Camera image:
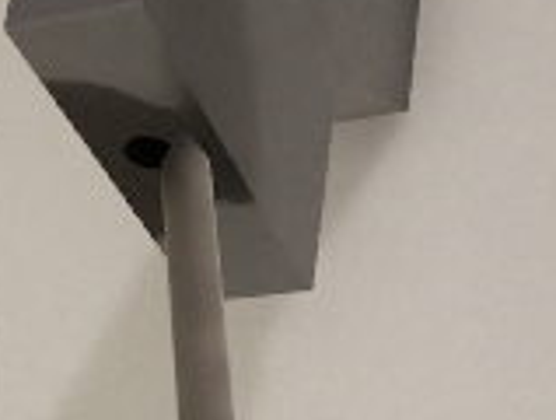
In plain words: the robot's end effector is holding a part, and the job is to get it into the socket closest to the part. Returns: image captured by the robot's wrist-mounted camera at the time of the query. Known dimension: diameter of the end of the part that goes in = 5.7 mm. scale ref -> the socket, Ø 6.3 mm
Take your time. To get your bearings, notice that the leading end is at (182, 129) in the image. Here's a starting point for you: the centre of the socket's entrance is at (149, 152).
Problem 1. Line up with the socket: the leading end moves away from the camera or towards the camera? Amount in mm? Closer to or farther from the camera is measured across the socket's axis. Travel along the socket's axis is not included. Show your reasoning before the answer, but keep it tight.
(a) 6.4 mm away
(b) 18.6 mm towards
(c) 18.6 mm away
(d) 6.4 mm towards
Leading end at (182, 129), socket at (149, 152)
Gap along the axis ≈ 0.7 mm
Pushed straight in, it lands at (182, 124)
Its miss has a component of 33.9 px towards the camera
Scale that way ≈ 5.27 px/mm
Offset = 33.9 / 5.27 = 6.4 mm
=> a
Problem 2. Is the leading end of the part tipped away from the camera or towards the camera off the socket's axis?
Away
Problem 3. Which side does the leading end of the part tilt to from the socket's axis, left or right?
Left
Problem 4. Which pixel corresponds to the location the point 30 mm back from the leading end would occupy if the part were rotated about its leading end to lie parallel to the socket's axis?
(146, 359)
